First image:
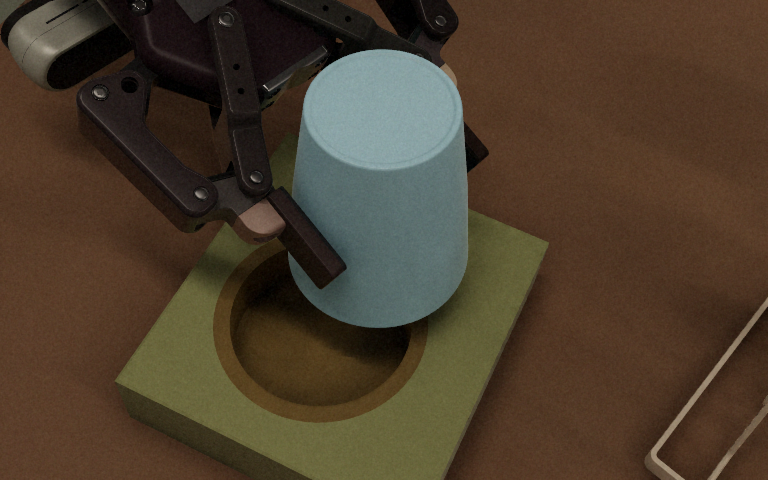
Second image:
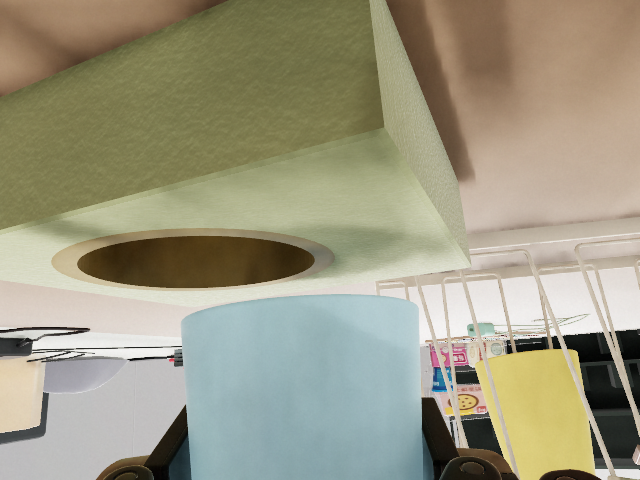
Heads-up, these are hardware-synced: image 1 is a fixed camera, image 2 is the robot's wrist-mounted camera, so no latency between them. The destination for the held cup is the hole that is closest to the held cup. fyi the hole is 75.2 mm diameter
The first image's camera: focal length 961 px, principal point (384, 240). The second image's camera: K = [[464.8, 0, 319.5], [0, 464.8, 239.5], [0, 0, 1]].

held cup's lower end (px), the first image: (378, 249)
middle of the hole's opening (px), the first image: (321, 320)
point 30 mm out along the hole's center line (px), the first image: (321, 283)
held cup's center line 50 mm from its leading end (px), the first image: (381, 172)
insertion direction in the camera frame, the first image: [-0.06, 0.53, 0.84]
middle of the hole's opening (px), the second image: (202, 267)
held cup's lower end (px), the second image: (300, 317)
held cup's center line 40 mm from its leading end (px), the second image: (308, 455)
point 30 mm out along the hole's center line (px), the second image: (202, 360)
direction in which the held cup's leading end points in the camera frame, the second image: [-0.07, -0.95, 0.31]
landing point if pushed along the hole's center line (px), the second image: (297, 259)
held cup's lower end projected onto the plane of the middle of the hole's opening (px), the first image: (375, 272)

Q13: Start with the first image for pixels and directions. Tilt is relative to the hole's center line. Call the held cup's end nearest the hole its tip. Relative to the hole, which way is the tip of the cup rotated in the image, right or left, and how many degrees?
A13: Right, 2 degrees

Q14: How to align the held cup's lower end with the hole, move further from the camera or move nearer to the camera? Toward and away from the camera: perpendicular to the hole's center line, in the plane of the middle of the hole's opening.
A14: nearer

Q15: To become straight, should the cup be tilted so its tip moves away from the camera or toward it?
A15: It should be tilted so its tip moves away from the camera.
